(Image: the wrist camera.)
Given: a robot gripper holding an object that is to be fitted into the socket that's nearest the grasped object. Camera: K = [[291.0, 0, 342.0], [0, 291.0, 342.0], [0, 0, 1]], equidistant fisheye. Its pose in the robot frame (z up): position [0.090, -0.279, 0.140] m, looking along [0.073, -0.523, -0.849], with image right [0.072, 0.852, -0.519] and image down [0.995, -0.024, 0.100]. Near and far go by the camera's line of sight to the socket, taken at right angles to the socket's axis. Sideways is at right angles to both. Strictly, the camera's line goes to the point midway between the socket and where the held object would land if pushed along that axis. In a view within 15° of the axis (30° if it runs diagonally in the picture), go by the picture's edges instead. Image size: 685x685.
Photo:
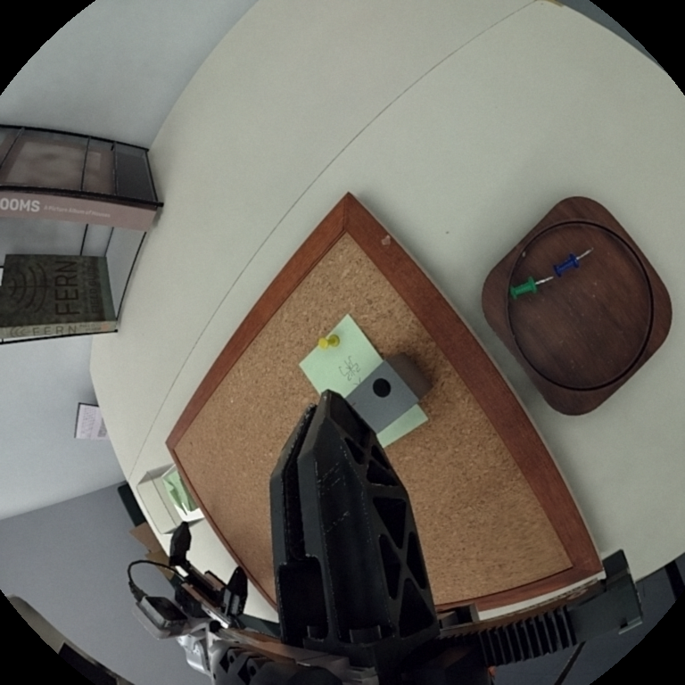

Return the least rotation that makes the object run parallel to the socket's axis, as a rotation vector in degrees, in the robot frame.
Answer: [0, -1, 0]
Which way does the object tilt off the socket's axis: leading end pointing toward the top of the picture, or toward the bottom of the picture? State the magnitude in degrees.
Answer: Can't tell exactly from this view: probably between 23 deg up and 7 deg down. A closer look or another angle would help.
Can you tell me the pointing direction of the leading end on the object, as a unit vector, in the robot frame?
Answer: [-0.02, 0.00, -1.00]
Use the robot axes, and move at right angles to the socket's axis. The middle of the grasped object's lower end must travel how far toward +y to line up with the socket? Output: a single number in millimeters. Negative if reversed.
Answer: -2
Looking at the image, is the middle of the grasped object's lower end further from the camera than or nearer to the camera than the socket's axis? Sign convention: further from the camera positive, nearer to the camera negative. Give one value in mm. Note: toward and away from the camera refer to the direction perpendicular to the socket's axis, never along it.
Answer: -2
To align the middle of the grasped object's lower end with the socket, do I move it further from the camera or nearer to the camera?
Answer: further
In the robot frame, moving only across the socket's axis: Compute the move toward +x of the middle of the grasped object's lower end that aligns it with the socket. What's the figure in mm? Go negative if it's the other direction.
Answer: 1
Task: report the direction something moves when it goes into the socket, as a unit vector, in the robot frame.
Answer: [0.00, 0.00, -1.00]
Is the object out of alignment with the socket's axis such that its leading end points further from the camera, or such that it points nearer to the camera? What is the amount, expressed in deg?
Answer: Unclear from this view: somewhere between 7 deg nearer and 23 deg further. A closer look or another angle would help.
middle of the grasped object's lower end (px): [356, 402]
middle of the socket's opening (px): [381, 387]
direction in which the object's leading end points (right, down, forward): [0.52, -0.12, 0.84]
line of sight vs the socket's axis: 28 deg
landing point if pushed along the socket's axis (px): [385, 385]
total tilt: 1 deg
